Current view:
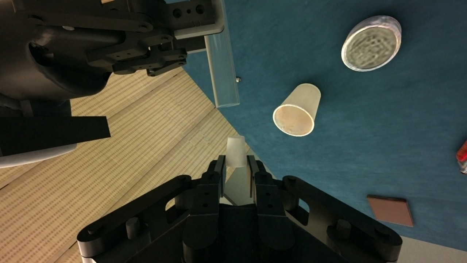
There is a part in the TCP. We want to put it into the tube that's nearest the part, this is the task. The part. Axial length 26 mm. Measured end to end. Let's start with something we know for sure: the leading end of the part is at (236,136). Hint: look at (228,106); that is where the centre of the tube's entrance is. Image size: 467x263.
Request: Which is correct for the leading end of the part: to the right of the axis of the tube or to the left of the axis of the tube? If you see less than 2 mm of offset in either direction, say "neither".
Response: Right

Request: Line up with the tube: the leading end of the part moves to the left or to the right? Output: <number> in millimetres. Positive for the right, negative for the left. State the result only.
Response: -2.9
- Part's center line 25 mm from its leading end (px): (236,163)
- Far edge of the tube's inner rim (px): (228,106)
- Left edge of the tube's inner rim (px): (217,107)
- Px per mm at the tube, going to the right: 1.1
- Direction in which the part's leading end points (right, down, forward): [0.01, -1.00, -0.10]
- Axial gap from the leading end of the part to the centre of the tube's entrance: 28.0 mm
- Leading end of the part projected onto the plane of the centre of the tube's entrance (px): (231,105)
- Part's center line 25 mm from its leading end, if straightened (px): (240,162)
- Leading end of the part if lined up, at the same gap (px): (233,137)
